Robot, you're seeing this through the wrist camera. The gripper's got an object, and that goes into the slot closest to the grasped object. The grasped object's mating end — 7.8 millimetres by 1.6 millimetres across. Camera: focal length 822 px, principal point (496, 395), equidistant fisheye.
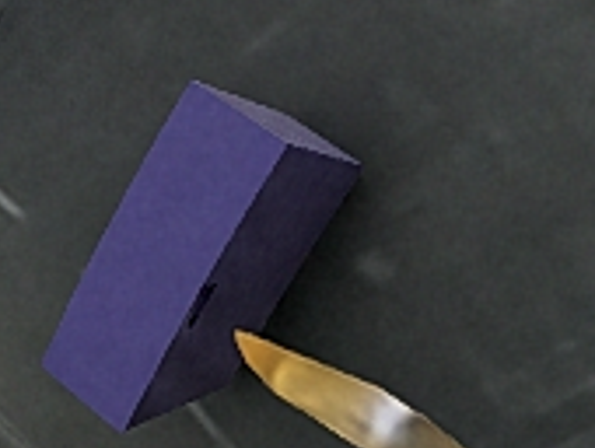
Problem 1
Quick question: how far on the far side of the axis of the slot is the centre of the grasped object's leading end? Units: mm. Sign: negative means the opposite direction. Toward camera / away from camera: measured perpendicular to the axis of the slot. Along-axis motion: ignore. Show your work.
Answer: Leading end at (233, 332), slot at (200, 306)
Gap along the axis ≈ 8.9 mm
Pushed straight in, it lands at (197, 305)
Its miss has a component of 3.4 px closer to the camera
Scale that way ≈ 1.78 px/mm
Offset = 3.4 / 1.78 = 1.9 mm
Final answer: -1.9
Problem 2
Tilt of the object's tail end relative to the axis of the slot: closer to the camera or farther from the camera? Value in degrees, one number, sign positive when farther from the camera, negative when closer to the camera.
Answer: 1
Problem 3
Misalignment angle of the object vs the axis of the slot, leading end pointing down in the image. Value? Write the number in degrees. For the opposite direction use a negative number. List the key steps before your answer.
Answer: Leading end at (233, 332)
30 mm back along its center line: (366, 429)
If it were straight, that would be at (365, 430)
The difference has a component of 1.0 px up in the image
At about 5.65 px/mm, that's 1.0 / 5.65 = 0.2 mm
Its tail end leans asin(0.2 / 30) = 0° that way
Final answer: 0
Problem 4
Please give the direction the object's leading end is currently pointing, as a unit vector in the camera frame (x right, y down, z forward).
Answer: [-0.81, -0.58, -0.04]
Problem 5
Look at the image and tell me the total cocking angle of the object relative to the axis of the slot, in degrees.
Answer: 1°
